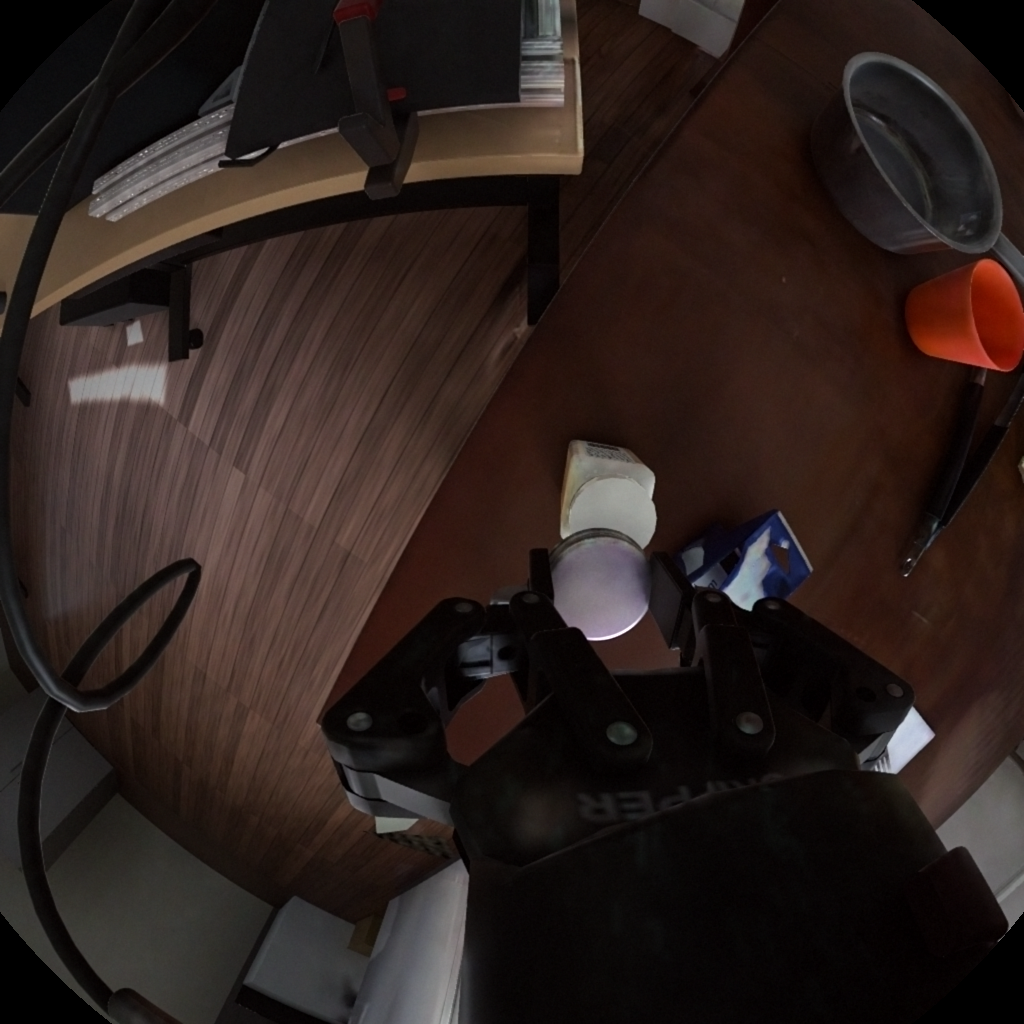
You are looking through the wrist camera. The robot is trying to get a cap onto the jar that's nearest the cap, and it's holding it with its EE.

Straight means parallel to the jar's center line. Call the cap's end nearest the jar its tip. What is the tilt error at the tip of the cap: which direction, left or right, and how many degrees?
Left, 6°

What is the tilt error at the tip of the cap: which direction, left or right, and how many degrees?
Left, 6°

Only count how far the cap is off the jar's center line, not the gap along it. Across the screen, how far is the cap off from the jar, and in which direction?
13.4 mm to the left

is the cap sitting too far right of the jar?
no

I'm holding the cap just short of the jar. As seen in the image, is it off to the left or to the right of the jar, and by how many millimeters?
To the left, 13.4 mm

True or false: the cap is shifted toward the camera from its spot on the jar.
False

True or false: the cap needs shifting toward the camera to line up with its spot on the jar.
True
